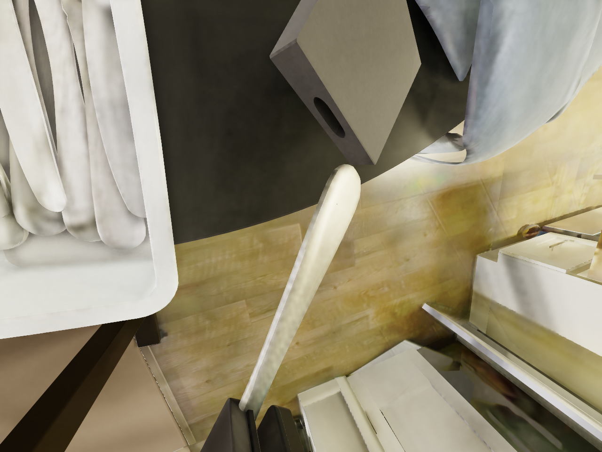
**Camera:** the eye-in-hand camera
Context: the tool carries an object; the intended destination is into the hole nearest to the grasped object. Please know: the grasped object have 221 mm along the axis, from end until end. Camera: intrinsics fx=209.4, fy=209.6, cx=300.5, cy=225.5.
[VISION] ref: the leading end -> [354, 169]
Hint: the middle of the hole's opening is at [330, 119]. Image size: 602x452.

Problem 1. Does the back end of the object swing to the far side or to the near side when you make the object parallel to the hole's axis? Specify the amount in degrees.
Far side, 6 degrees
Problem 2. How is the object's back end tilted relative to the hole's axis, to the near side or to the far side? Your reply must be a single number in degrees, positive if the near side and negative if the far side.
6
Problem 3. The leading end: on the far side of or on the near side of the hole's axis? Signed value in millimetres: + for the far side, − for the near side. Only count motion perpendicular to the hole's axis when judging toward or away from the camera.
1.9
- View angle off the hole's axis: 56 degrees
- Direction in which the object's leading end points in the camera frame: [0.42, -0.88, 0.22]
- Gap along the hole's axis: 13.9 mm
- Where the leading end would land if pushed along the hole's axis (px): [367, 140]
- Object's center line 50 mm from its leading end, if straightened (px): [300, 286]
